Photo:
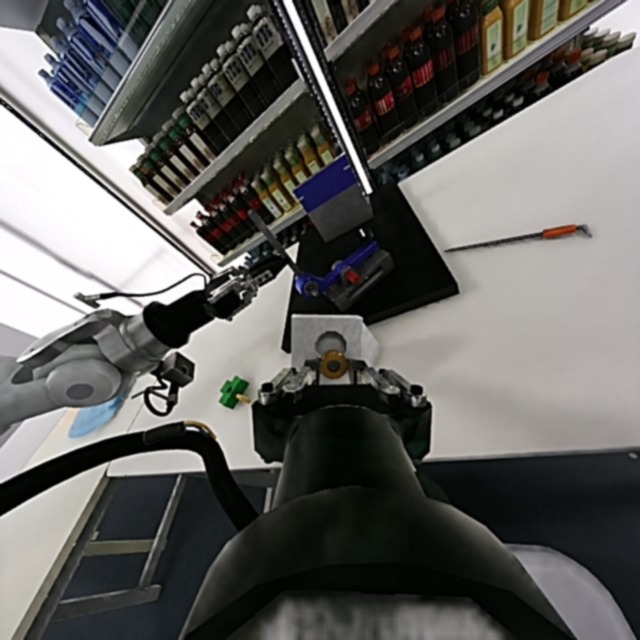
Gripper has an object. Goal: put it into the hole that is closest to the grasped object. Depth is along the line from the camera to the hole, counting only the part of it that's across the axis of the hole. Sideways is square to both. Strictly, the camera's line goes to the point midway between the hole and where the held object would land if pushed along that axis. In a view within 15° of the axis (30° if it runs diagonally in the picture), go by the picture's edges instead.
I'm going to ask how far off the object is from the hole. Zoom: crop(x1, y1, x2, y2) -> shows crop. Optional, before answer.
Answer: crop(290, 300, 400, 410)
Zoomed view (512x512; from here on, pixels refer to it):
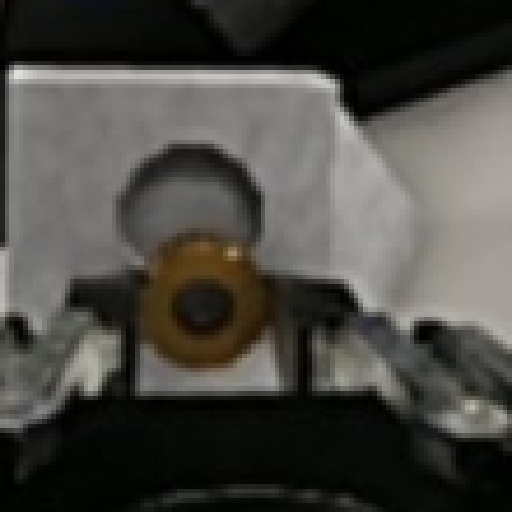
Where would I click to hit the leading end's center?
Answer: [200, 290]
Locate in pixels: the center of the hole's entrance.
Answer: [190, 216]
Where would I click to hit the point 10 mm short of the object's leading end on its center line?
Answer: [202, 305]
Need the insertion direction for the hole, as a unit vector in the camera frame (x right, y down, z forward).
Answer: [-0.06, -0.13, 0.99]
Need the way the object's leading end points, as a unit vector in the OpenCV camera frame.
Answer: [0.02, -0.13, 0.99]
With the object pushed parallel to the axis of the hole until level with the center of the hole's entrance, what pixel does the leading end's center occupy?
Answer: [197, 281]
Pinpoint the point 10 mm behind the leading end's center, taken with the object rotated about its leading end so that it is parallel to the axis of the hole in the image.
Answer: [205, 305]
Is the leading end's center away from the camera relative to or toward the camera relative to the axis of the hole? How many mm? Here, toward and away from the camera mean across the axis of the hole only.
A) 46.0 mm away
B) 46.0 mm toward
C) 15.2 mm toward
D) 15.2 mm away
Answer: D
